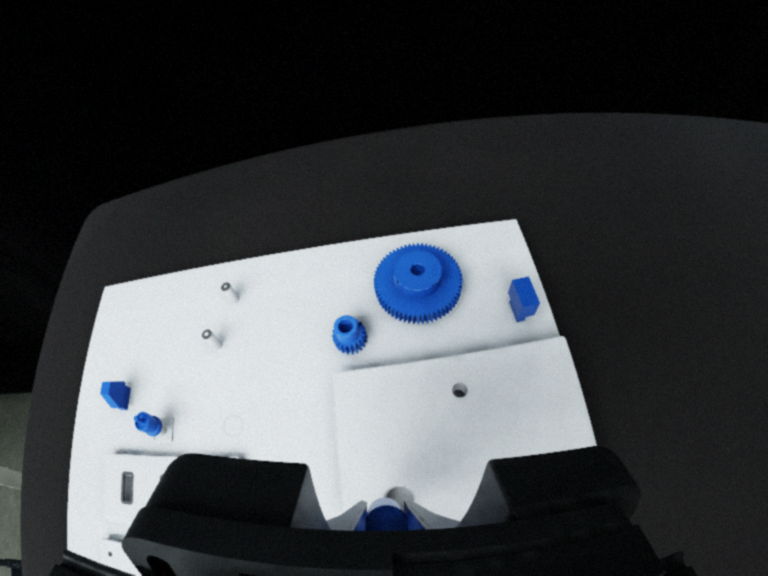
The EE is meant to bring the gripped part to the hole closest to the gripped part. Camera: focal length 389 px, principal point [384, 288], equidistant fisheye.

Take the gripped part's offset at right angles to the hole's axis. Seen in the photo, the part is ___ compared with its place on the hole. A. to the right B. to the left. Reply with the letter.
B

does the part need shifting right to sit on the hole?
yes

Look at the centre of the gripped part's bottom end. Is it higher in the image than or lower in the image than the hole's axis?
Lower

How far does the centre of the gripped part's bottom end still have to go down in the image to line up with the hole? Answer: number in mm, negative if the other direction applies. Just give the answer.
-7.3

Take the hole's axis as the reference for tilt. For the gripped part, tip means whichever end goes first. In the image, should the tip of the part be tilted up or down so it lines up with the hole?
down

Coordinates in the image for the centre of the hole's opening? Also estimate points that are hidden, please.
[398, 499]

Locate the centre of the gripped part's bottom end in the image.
[384, 513]

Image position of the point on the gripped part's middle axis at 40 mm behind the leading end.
[386, 523]

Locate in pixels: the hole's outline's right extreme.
[414, 499]

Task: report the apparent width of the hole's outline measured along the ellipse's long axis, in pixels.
31 px

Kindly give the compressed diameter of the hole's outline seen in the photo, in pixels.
29 px

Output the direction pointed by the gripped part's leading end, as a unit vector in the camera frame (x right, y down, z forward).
[-0.01, 0.46, 0.89]

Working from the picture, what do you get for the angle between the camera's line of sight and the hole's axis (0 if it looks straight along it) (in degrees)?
4 degrees

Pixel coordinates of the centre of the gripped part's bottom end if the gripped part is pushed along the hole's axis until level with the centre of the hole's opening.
[388, 512]
